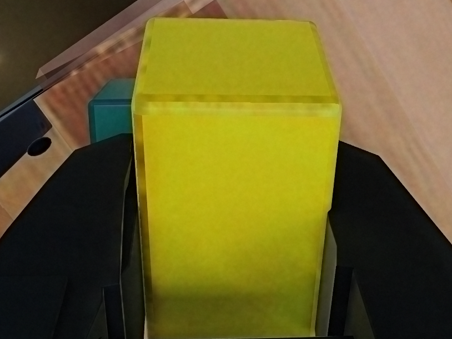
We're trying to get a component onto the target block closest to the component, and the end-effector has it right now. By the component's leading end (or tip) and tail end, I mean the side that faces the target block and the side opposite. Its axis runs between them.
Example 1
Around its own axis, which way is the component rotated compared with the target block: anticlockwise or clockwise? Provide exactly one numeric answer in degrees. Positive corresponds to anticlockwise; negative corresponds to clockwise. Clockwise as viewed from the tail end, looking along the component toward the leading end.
-1

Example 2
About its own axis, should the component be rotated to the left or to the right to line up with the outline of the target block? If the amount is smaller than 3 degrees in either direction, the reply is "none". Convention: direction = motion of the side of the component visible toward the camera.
none

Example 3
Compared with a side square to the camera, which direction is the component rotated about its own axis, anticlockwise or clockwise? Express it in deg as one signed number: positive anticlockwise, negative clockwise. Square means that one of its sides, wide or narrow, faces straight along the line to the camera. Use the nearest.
-2

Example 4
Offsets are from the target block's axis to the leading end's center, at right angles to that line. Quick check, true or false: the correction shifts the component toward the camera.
False

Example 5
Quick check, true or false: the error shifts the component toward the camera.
True

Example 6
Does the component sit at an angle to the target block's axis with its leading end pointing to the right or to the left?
Left

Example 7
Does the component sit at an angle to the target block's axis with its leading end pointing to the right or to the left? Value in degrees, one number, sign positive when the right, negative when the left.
-4

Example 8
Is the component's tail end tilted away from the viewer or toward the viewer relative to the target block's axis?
Away

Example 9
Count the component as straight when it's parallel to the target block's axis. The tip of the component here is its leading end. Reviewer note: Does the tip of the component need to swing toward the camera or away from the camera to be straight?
The tip needs to swing 17° away from the camera.

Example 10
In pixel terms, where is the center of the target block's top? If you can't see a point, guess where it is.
(154, 162)

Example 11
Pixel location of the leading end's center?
(230, 168)

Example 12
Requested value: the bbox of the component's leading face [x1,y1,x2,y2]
[146, 14, 317, 288]

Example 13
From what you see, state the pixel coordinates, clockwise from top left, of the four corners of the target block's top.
(85, 99), (218, 98), (219, 222), (93, 224)

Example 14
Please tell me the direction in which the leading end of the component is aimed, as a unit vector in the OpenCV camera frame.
[-0.07, -0.52, 0.85]

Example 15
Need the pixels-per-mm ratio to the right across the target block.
4.4

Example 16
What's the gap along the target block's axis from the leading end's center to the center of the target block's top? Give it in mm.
29 mm

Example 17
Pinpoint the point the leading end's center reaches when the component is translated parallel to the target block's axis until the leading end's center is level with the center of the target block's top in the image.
(229, 131)

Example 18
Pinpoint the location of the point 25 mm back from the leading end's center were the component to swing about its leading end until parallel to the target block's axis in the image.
(231, 216)

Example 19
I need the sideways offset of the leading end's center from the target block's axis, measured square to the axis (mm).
19 mm
